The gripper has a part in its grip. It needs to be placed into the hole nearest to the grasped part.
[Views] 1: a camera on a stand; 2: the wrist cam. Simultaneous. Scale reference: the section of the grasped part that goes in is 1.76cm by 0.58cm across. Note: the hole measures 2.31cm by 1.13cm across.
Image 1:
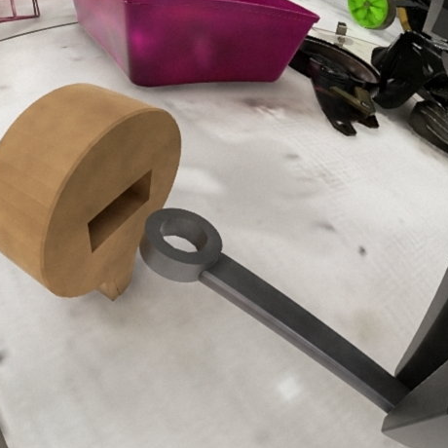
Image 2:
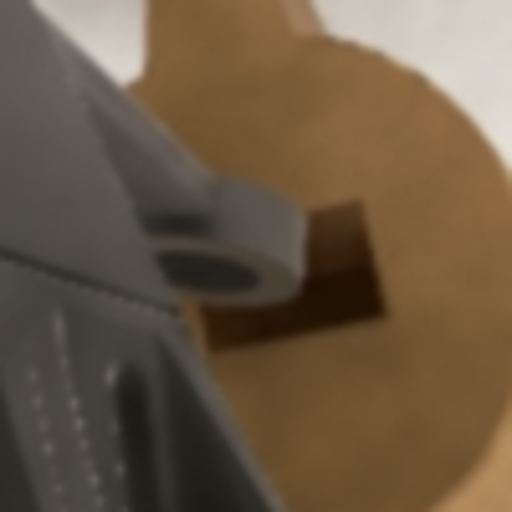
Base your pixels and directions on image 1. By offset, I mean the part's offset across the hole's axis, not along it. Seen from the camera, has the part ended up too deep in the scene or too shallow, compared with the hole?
Too shallow
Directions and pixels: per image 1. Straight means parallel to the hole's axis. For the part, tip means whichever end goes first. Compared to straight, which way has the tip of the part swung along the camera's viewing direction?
Toward the camera
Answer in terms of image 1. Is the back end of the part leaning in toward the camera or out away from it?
away
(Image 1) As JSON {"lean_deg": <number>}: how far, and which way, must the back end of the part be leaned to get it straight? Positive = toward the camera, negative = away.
{"lean_deg": 3}
